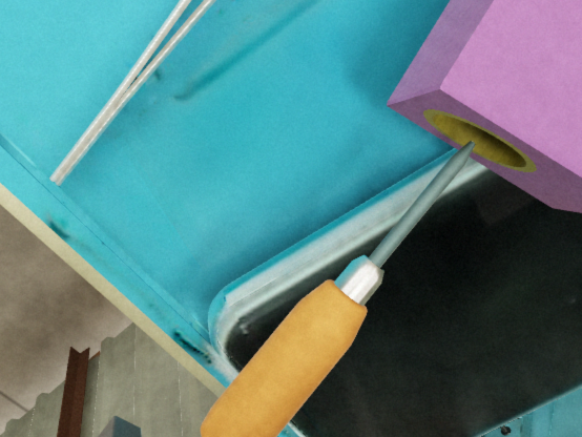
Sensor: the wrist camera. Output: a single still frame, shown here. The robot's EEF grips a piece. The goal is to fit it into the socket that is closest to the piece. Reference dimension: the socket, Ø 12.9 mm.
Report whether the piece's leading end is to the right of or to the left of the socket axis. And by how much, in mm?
Left, 0.4 mm
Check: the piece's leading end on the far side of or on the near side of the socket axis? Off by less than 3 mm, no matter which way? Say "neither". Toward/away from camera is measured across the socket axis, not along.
neither
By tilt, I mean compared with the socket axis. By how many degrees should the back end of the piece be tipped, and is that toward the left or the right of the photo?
7°, toward the right.
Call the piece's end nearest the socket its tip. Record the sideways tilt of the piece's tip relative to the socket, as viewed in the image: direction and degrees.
Right, 7°
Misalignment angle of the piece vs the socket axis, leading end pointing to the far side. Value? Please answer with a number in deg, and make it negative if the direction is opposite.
-1
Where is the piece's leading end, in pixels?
(473, 141)
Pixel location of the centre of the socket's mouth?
(477, 141)
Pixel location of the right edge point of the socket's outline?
(525, 166)
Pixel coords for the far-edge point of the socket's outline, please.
(472, 149)
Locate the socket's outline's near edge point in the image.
(484, 131)
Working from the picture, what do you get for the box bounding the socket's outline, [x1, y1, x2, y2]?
[432, 114, 526, 167]
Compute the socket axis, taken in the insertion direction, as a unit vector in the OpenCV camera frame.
[0.51, -0.85, -0.12]
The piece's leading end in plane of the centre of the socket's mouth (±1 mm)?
Yes
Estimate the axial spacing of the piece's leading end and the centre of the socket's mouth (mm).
0.3 mm
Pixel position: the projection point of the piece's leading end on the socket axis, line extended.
(476, 143)
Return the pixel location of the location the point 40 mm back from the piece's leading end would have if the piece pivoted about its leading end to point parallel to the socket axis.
(307, 399)
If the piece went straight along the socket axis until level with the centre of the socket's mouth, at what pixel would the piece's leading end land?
(475, 139)
